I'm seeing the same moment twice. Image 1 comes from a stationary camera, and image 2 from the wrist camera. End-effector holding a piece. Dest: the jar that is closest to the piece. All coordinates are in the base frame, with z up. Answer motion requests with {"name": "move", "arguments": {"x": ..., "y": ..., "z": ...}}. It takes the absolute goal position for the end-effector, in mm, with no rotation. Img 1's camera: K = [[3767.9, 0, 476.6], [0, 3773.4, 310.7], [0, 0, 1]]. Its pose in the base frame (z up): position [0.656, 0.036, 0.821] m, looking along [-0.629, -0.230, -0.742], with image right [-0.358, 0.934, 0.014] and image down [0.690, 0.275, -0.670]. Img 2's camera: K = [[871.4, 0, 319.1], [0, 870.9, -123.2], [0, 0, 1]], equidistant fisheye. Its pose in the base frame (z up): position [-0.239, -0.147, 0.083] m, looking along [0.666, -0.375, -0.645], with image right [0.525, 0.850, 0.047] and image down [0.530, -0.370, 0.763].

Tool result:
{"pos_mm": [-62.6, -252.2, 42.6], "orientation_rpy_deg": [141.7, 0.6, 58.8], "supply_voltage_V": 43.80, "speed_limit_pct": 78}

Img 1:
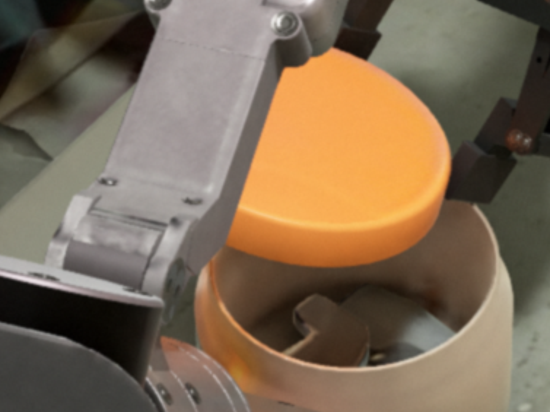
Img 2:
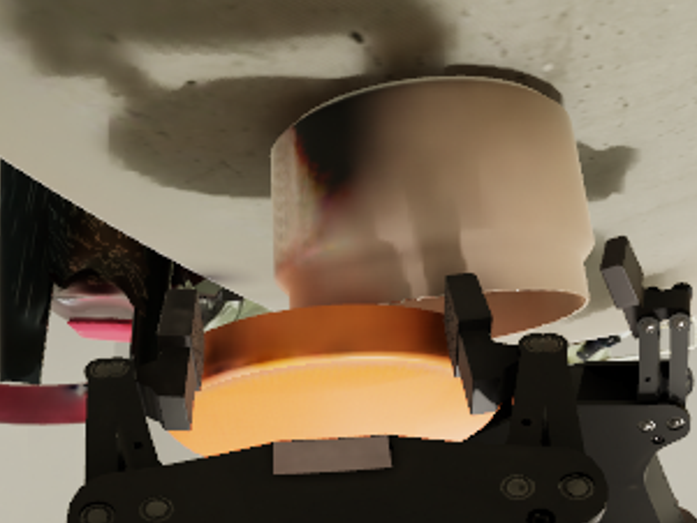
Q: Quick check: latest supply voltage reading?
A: 43.80 V
